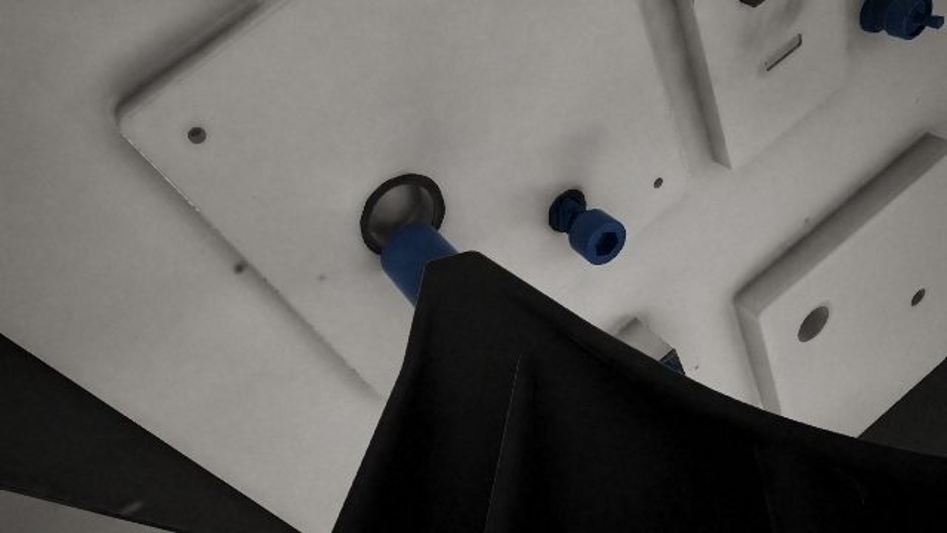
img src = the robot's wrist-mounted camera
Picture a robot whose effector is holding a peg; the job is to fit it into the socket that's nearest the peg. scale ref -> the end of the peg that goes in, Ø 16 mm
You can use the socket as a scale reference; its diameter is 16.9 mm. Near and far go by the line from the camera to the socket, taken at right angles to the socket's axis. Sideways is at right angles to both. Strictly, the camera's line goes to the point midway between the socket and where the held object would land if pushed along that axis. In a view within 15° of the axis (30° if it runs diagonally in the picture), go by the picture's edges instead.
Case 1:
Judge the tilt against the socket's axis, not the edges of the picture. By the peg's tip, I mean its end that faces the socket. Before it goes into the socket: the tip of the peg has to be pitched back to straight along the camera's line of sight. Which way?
Away from the lens

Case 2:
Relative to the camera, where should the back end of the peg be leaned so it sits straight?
Toward the camera

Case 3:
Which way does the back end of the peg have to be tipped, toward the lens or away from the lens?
Toward the lens

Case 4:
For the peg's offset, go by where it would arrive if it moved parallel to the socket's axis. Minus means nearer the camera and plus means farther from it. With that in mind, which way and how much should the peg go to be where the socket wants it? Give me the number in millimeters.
-5.5 mm

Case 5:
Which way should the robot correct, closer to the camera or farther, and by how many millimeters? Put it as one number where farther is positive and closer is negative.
-5.5 mm

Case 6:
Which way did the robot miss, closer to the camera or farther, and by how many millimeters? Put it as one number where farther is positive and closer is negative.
+5.5 mm

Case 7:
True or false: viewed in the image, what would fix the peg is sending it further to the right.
True

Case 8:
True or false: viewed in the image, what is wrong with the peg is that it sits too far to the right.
False

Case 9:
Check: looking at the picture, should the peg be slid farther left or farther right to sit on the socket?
Farther right
